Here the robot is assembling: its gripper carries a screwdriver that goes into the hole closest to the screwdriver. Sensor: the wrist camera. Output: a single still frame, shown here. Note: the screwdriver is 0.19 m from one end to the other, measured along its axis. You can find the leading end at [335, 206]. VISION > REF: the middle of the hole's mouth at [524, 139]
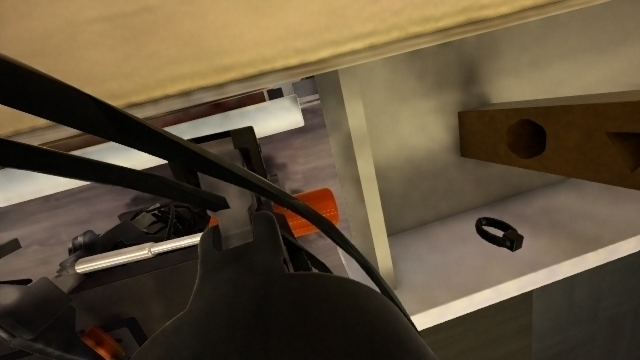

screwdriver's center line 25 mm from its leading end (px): [301, 214]
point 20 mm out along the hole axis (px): [502, 145]
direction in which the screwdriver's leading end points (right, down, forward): [0.97, -0.22, 0.08]
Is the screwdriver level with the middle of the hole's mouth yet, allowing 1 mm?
no
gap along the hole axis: 164 mm
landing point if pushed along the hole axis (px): [533, 150]
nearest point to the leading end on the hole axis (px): [330, 192]
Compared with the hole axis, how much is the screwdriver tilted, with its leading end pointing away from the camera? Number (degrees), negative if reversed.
-1
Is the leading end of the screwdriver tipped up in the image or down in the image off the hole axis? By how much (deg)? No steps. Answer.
2° down
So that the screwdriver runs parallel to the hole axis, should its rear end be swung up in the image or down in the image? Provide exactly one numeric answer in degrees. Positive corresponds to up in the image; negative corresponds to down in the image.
-2
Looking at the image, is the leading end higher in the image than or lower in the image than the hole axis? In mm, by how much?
10 mm lower
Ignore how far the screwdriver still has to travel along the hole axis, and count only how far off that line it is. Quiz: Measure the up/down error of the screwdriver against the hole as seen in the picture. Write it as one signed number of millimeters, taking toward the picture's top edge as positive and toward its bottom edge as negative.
-10 mm
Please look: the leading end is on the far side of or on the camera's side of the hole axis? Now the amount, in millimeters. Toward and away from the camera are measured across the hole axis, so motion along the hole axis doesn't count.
3 mm to the camera's side
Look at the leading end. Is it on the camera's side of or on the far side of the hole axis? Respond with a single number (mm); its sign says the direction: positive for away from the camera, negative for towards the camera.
-3
